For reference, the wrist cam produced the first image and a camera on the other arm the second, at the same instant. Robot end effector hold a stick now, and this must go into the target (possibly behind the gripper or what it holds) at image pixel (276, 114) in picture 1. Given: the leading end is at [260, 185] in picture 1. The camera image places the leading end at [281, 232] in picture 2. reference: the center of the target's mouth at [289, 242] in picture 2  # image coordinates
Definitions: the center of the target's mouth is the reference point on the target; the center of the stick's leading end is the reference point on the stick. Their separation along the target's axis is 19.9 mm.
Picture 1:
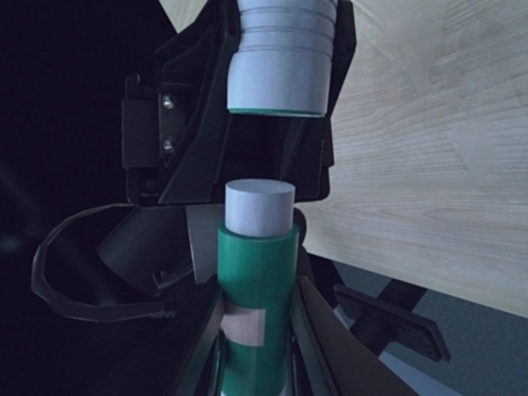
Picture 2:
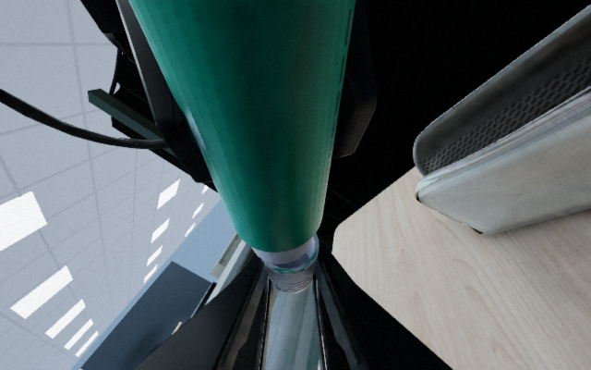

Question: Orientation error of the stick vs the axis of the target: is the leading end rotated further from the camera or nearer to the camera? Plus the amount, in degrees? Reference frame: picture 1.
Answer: 0 degrees
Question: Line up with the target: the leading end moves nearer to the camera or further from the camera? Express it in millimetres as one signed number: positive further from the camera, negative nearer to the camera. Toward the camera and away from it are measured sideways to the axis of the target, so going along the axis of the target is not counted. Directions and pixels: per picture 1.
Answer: -5.7
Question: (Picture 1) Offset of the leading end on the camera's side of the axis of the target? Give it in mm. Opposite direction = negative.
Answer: -5.7
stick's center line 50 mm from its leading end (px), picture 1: [253, 333]
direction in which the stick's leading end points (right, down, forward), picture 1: [0.05, -0.97, -0.24]
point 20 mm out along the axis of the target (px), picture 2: [286, 215]
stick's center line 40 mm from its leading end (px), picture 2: [265, 114]
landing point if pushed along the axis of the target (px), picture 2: [284, 257]
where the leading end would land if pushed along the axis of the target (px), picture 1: [263, 114]
